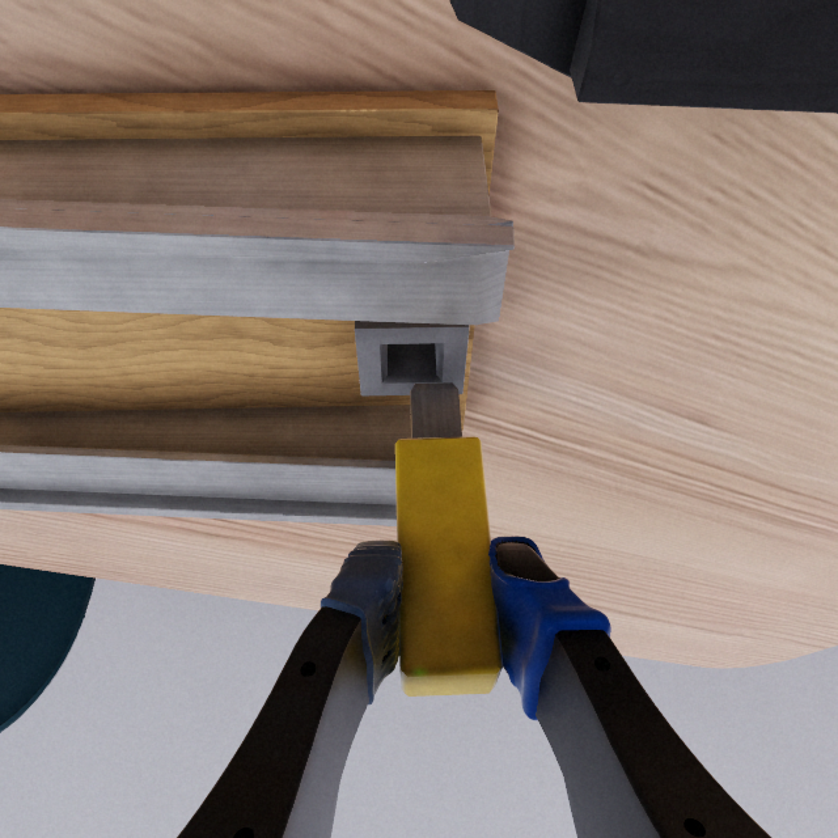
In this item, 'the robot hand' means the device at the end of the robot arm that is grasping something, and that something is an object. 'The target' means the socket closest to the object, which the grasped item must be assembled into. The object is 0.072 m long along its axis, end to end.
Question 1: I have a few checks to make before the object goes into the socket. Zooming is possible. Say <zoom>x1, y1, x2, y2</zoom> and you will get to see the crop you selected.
<zoom>310, 300, 560, 550</zoom>
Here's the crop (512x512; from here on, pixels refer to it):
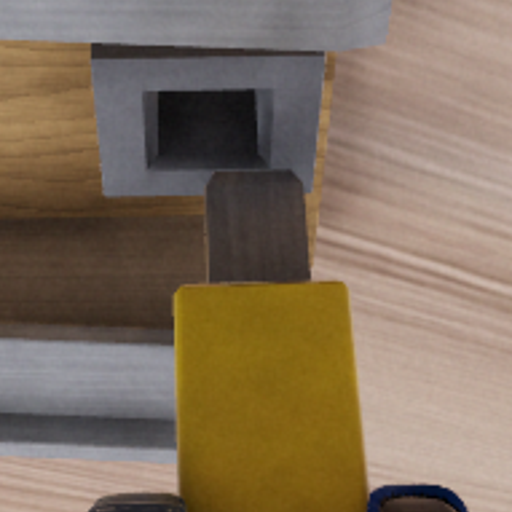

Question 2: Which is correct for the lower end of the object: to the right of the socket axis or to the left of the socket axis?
right

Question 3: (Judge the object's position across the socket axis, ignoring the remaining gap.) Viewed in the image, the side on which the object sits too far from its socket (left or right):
Right

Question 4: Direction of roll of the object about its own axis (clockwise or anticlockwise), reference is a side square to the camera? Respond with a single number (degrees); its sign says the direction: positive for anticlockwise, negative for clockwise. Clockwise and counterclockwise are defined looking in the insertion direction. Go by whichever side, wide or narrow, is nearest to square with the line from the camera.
-3

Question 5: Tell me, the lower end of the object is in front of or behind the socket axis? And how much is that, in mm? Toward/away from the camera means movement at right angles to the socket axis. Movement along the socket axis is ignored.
behind, 3.4 mm

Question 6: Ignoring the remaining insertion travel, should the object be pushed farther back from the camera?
No.
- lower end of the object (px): (251, 191)
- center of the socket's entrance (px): (208, 131)
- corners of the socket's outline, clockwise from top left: (146, 93), (270, 91), (266, 166), (150, 168)
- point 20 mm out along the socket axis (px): (212, 263)
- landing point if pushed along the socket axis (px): (249, 146)
